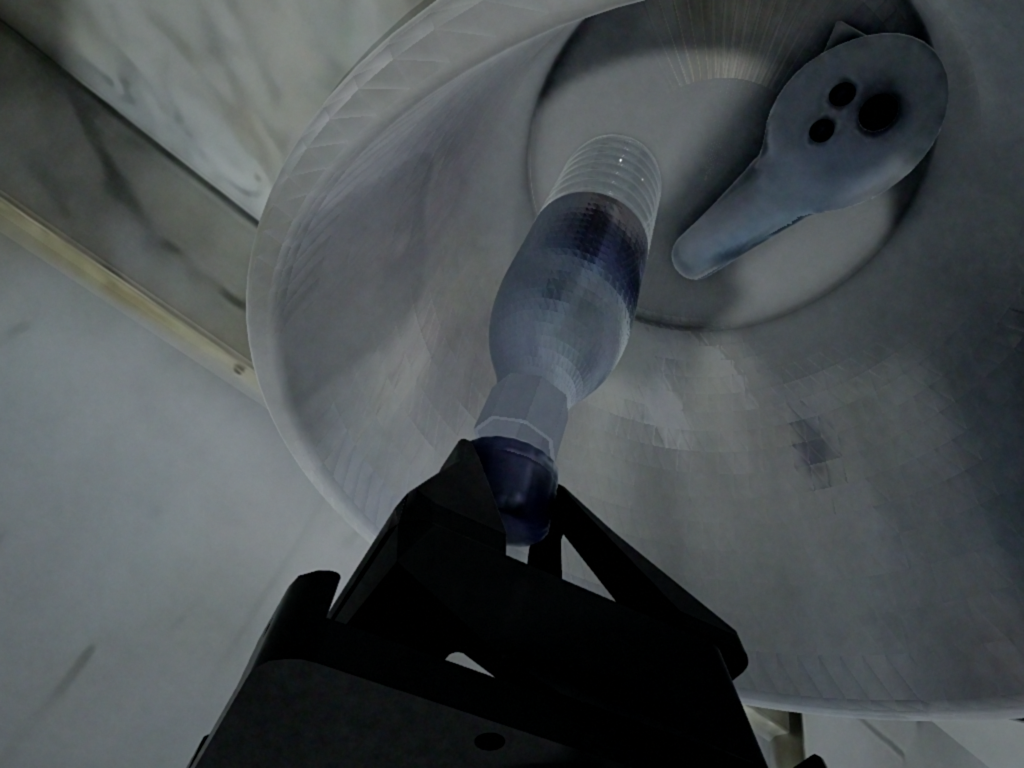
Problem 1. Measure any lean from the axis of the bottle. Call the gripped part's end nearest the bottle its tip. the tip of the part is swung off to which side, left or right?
left

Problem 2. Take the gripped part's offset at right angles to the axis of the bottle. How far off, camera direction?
5 mm too far from the camera.

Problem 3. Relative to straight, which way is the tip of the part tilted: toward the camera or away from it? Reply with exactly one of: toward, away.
toward

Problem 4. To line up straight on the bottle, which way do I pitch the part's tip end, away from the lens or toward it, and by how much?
Away from the lens, 4°
